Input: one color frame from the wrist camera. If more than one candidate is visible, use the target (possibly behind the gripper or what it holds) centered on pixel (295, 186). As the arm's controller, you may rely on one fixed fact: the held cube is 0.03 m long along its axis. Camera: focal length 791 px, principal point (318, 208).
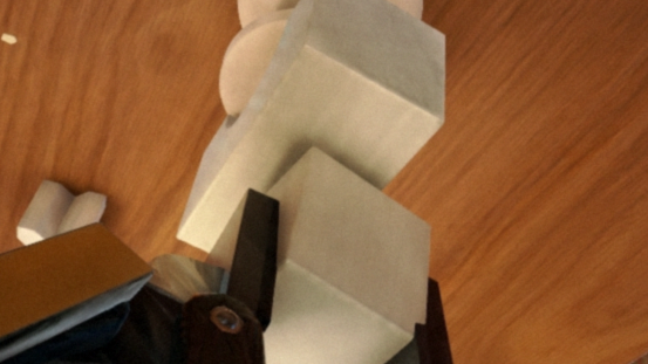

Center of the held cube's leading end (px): (330, 223)
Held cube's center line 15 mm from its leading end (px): (318, 278)
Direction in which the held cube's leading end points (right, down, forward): [0.16, -0.67, 0.72]
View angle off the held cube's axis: 45 degrees
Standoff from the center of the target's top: 0.5 cm
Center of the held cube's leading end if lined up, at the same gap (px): (292, 202)
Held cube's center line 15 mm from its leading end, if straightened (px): (320, 281)
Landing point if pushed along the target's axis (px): (333, 207)

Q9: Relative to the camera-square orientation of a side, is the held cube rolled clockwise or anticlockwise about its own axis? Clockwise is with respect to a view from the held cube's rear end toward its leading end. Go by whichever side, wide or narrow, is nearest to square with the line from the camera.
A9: Clockwise

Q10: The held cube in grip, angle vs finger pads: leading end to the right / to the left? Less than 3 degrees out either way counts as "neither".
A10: neither

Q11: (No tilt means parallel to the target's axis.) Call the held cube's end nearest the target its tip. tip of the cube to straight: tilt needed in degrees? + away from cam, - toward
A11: -2°

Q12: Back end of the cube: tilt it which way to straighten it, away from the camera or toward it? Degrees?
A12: Away from the camera, 2°

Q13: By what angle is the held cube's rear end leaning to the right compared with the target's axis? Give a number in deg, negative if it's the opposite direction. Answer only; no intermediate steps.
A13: -1

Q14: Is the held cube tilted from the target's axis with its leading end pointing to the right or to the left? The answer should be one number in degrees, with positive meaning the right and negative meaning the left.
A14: 1

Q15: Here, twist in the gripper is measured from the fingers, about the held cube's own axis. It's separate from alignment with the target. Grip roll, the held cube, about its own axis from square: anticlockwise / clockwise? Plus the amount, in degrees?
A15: 8 degrees clockwise

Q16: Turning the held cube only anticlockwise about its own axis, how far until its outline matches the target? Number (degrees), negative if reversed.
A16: 7
